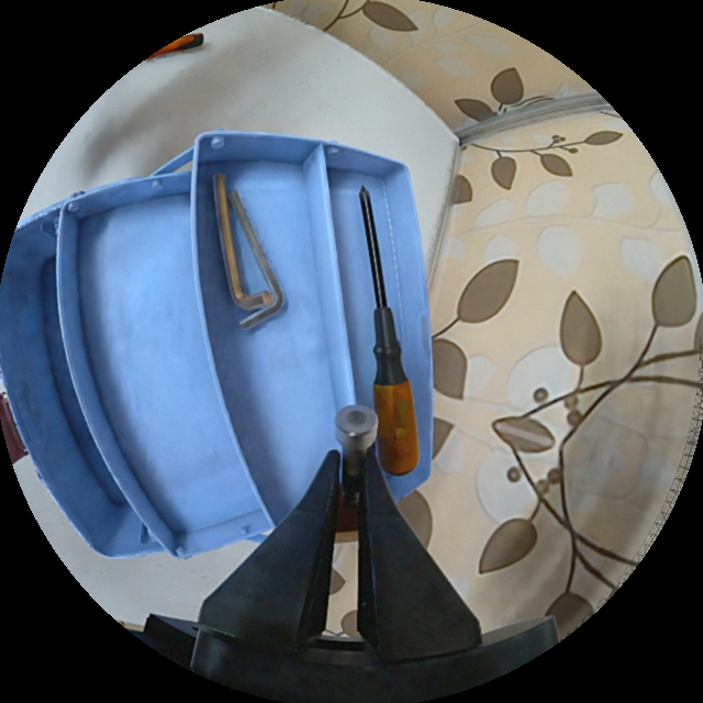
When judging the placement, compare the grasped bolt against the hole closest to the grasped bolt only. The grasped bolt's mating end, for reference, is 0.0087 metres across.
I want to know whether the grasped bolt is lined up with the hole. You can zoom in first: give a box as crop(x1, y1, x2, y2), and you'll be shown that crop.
crop(300, 420, 410, 530)
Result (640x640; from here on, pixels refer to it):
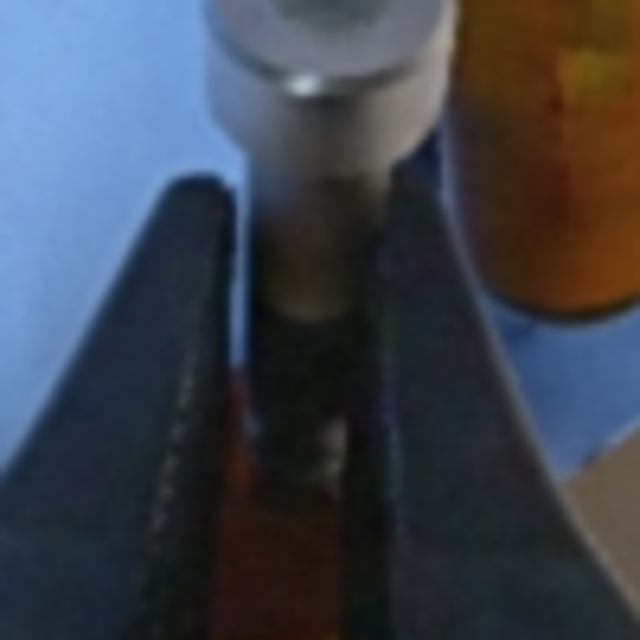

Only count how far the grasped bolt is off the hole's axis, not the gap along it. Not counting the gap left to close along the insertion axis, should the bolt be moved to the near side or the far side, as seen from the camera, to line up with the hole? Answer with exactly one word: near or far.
far

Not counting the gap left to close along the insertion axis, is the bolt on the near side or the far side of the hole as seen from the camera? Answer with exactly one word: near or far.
near

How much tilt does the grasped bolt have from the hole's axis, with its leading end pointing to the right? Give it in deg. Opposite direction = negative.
0.4

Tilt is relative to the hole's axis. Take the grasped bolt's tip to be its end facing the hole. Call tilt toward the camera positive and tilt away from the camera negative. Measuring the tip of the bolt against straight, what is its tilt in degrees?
+1.7°
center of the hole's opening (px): x=293, y=467
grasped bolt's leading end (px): x=297, y=441
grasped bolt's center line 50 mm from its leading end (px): x=325, y=62
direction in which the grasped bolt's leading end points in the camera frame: [-0.03, 0.86, 0.51]
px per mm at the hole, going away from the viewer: 9.7
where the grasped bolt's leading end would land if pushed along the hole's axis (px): x=292, y=486
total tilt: 1.7 deg
